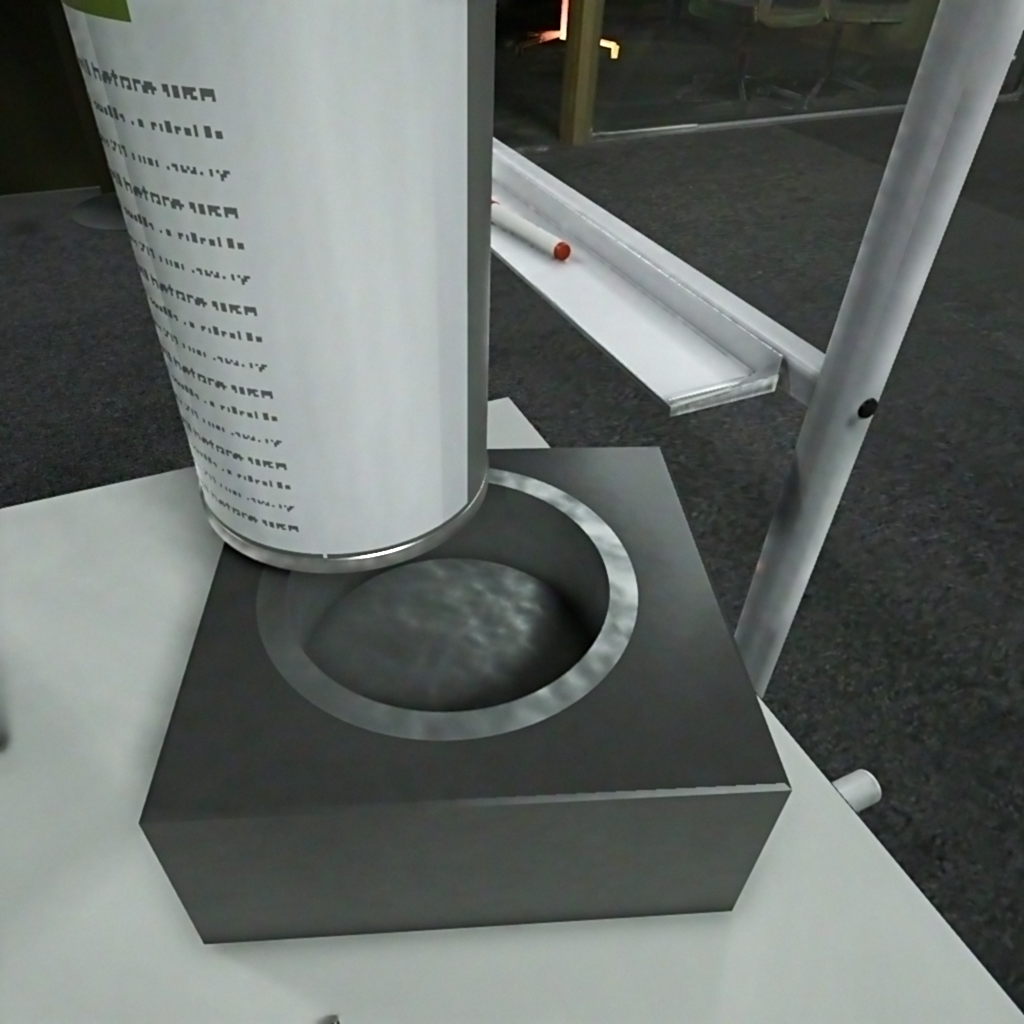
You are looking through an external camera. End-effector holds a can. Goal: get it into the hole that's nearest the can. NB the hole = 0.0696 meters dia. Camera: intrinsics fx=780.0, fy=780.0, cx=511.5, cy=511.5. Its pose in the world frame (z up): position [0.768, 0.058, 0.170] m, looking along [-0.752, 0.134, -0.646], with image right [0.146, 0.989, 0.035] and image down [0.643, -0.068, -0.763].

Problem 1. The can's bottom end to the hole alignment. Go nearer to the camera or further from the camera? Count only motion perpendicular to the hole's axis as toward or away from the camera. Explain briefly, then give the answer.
Lower end at (349, 473), hole at (450, 577)
Gap along the axis ≈ 9.1 mm
Pushed straight in, it lands at (353, 503)
Its miss has a component of 81.8 px further from the camera
Scale that way ≈ 2.91 px/mm
Offset = 81.8 / 2.91 = 28.1 mm
Answer: nearer
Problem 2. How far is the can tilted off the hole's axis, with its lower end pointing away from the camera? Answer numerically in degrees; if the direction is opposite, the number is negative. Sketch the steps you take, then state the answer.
Lower end at (349, 473)
50 mm back along its center line: (323, 268)
If it were straight, that would be at (323, 267)
The difference has a component of 1.4 px nearer to the camera
At about 2.12 px/mm, that's 1.4 / 2.12 = 0.7 mm
Its top leans asin(0.7 / 50) = 1° that way, so its lower end points further from the camera
Answer: 1
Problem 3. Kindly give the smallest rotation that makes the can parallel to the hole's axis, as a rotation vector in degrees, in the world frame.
[0, -1, 0]
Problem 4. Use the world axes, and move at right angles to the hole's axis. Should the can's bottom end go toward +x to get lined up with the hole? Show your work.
Move to the right ≈ 20.6 mm, along [-0.02, 1.00, 0.00]
Move further from the camera ≈ -28.1 mm, along [-1.00, -0.02, 0.00]
x: 20.6 × -0.02 + -28.1 × -1.0 = 27.7 mm
Answer: yes
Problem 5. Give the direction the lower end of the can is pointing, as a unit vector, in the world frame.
[-0.01, 0.00, -1.00]
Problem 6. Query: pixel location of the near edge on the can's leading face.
(350, 572)
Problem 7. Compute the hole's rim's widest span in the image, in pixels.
323 px
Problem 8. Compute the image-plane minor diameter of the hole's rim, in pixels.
231 px
